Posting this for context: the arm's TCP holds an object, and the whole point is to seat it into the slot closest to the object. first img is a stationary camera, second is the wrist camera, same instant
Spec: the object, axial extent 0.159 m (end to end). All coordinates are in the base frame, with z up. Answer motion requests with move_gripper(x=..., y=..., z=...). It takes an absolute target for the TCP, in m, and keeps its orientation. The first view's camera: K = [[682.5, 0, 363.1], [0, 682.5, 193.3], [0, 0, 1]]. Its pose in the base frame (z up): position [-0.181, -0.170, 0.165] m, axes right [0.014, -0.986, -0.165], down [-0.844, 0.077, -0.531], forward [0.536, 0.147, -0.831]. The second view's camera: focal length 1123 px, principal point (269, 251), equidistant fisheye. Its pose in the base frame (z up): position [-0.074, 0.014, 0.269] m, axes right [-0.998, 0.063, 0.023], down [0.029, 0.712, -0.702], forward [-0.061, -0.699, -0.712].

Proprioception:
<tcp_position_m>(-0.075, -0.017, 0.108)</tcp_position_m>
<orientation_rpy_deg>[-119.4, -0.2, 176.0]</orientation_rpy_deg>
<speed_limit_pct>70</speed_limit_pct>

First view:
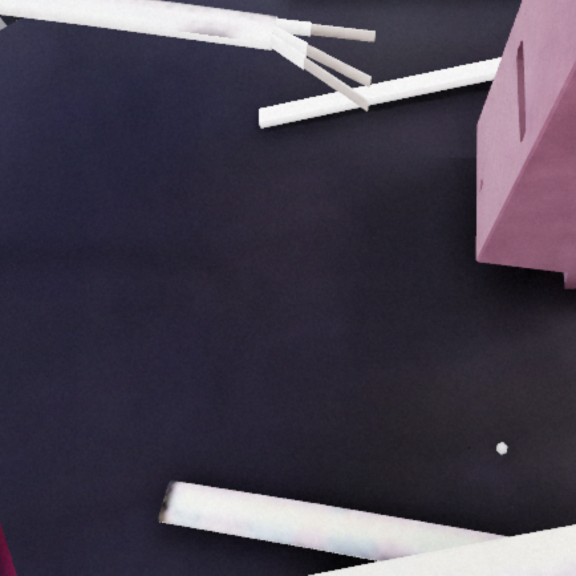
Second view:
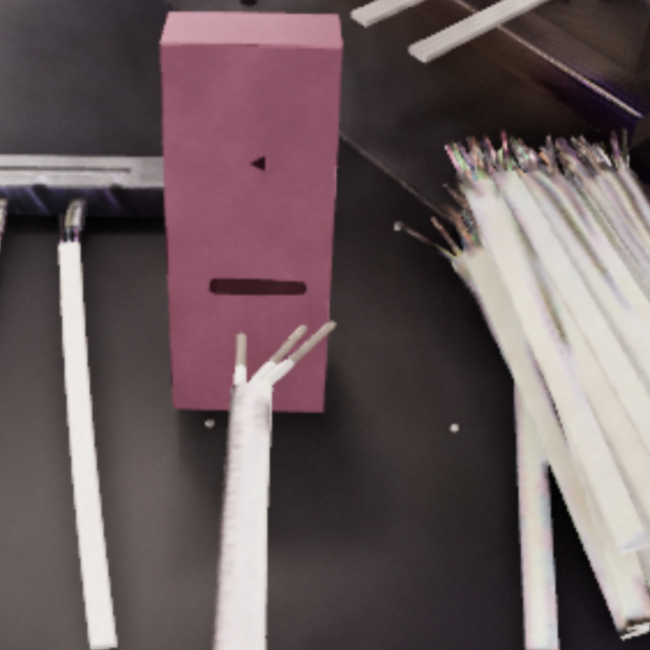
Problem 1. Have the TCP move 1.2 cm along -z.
move_gripper(x=-0.075, y=-0.017, z=0.096)
